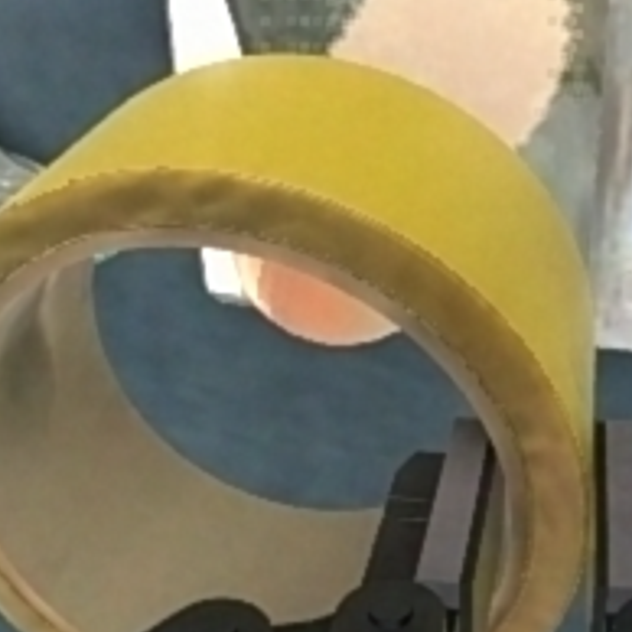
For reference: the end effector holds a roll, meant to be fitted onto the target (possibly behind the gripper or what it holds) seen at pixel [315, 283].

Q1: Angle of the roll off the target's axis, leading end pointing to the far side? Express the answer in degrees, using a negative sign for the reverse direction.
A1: +13
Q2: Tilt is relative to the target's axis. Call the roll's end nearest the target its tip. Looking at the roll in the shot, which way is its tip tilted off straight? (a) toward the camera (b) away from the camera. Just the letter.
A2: b
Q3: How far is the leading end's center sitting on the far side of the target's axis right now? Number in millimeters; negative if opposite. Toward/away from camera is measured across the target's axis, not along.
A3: -2.5
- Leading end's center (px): (304, 330)
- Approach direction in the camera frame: [0.27, -0.49, 0.83]
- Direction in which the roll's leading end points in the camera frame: [0.20, -0.31, 0.93]
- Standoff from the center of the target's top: 15.0 mm
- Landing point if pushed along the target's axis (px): (328, 278)
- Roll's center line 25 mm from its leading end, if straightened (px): (259, 428)
